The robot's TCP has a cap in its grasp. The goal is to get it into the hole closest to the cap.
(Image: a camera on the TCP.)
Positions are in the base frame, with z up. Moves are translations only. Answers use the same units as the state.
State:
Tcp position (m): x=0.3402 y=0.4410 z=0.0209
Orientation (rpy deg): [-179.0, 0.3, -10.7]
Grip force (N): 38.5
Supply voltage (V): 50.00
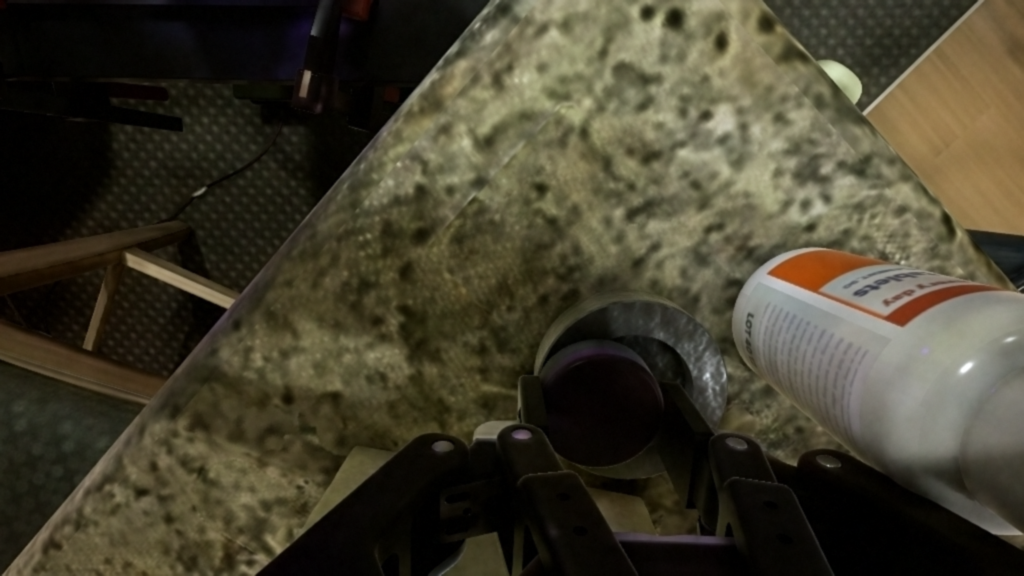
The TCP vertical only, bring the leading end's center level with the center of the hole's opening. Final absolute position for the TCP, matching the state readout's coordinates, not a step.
x=0.3402 y=0.4410 z=0.0195
